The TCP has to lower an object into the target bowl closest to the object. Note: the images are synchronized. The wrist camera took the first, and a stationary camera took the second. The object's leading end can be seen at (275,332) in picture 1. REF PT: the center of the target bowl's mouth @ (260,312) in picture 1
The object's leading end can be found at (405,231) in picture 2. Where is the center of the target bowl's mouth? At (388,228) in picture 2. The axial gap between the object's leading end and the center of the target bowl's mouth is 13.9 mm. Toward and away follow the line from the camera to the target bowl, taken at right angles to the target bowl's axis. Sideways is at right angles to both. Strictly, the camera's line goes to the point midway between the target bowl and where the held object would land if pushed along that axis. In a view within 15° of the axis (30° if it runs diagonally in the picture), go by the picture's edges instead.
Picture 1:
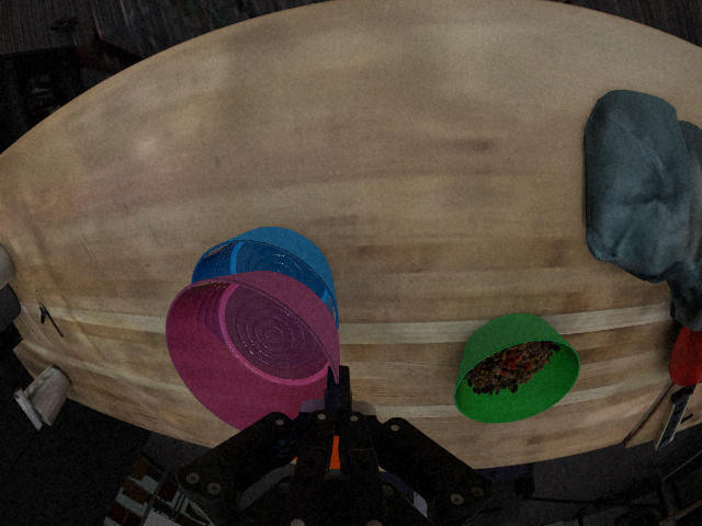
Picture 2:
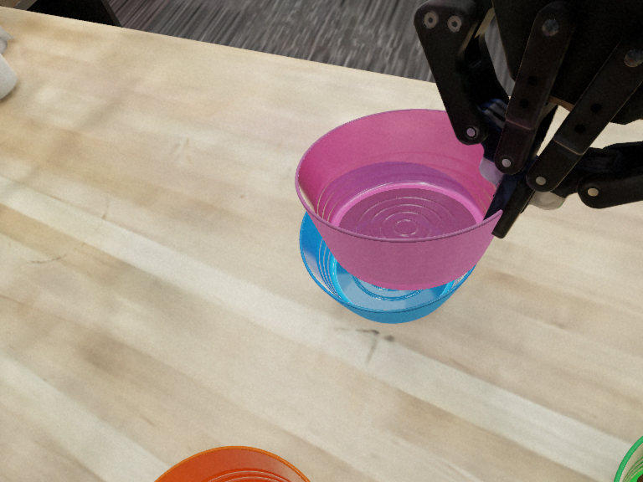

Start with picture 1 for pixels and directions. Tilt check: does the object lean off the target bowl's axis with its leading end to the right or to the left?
Right
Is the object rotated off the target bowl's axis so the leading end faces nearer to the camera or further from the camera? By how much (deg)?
Further, 7.3°
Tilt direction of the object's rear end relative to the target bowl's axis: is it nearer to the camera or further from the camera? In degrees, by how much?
Nearer, 7.3°
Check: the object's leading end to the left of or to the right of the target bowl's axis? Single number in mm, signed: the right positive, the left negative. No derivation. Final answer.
16
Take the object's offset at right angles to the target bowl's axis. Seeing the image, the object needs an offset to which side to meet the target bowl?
The left
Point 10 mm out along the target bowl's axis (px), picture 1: (255,320)
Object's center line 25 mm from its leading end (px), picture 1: (259,351)
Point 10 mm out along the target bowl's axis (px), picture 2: (388,219)
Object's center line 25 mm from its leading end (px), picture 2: (405,199)
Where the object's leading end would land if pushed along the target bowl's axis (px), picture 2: (406,244)
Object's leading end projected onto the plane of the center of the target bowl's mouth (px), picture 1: (281,319)
